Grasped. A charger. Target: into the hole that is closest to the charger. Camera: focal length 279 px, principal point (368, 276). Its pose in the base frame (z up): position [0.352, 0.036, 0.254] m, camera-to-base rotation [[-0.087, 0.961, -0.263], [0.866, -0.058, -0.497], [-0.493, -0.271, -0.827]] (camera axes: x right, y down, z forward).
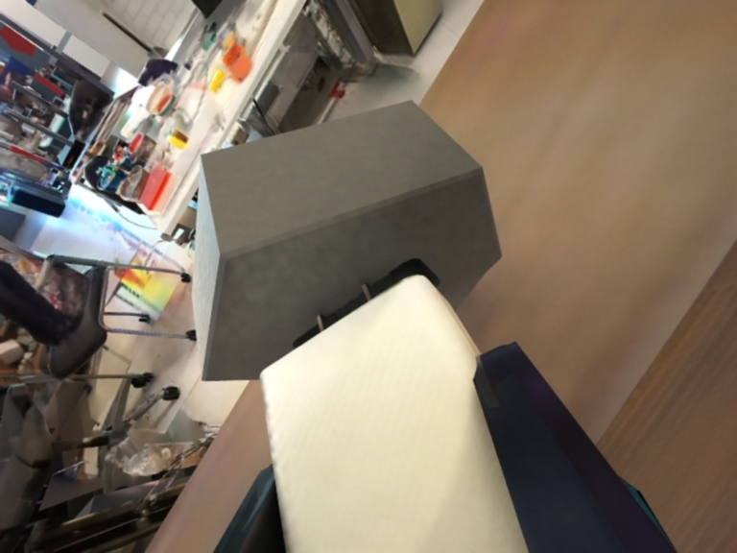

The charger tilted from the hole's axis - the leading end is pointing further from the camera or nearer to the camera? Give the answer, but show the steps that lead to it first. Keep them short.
If it were straight, the charger would be seen about 63° from end-on
It's seen about 60° from end-on
Its back end leans 63 - 60 = 3° nearer to the camera, so its leading end points further from the camera
Final answer: further
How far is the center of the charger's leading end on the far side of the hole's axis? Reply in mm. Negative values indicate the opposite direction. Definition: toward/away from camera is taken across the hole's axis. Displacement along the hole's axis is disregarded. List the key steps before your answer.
Leading end at (347, 303), hole at (370, 312)
Gap along the axis ≈ 0.4 mm
Pushed straight in, it lands at (346, 302)
Its miss has a component of 19.9 px nearer to the camera
Scale that way ≈ 1.7 px/mm
Offset = 19.9 / 1.7 = 11.7 mm
Final answer: -11.7
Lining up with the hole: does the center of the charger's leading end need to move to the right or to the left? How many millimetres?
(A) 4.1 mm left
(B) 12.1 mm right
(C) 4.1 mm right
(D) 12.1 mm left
C
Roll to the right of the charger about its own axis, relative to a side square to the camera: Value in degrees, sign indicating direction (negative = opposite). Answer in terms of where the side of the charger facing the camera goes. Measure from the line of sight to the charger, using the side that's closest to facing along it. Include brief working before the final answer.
Across its leading end, its midline runs from (323, 319) to (372, 286)
Square to the camera, that would run from (317, 315) to (376, 292)
So it's rolled about 24° to the left
Final answer: -24
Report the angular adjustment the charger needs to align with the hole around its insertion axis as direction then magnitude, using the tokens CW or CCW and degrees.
CCW 2
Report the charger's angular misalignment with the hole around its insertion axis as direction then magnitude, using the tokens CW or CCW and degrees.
CW 2
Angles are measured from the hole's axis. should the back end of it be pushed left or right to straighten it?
right
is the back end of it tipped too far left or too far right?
left
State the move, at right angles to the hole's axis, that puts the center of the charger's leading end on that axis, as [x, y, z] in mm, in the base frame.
[0.5, -0.7, -12.4]
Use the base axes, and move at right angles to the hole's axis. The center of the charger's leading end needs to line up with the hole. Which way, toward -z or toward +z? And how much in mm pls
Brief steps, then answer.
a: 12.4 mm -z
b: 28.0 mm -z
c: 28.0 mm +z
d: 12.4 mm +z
Move to the right ≈ 4.1 mm, along [-0.51, 0.77, -0.39]
Move further from the camera ≈ 11.7 mm, along [0.22, -0.33, -0.92]
z: 4.1 × -0.39 + 11.7 × -0.92 = -12.4 mm
Final answer: a
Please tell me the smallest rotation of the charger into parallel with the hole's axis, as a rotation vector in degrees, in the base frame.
[-2, 4, 1]
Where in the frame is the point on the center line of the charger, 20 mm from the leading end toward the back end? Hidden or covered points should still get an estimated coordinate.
(380, 389)
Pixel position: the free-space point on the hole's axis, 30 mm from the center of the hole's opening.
(427, 430)
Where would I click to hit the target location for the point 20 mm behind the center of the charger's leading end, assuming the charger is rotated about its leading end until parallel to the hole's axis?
(385, 388)
